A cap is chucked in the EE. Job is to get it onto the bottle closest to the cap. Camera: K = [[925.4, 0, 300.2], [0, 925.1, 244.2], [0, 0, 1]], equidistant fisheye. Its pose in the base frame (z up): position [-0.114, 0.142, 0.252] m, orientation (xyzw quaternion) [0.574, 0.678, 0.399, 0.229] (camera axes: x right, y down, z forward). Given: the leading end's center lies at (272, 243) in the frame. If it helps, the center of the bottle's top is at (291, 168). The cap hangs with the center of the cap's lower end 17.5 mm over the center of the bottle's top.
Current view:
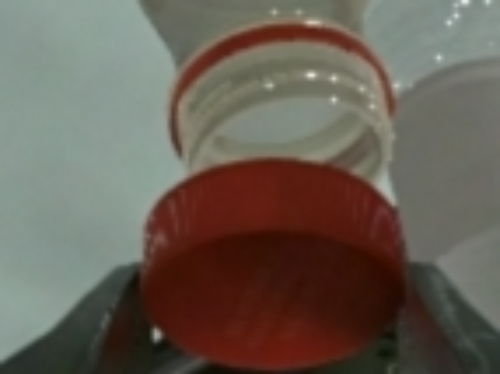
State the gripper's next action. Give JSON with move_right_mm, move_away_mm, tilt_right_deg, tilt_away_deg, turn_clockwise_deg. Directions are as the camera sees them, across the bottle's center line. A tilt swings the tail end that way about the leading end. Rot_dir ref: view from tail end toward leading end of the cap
{"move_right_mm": 5.1, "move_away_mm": 4.0, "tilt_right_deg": 7, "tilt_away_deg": 1, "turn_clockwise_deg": 0}

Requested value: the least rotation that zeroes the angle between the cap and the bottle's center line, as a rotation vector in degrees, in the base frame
[-7, -1, 0]

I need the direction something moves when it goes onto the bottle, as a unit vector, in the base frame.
[0.00, 0.00, -1.00]

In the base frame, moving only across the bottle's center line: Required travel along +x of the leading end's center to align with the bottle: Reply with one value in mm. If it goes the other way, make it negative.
2.1

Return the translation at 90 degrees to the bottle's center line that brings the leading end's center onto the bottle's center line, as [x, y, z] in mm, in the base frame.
[2.1, 6.1, 0.0]

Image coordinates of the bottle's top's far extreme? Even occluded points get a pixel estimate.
(300, 228)

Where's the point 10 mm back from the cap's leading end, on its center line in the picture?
(273, 297)

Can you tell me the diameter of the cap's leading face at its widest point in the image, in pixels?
259

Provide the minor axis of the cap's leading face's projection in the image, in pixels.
155

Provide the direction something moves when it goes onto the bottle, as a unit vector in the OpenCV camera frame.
[-0.15, -0.80, 0.58]

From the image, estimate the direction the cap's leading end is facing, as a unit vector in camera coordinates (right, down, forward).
[-0.03, -0.81, 0.59]

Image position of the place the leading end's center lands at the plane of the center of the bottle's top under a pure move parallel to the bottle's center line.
(259, 158)

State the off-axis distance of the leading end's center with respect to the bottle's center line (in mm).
6.5
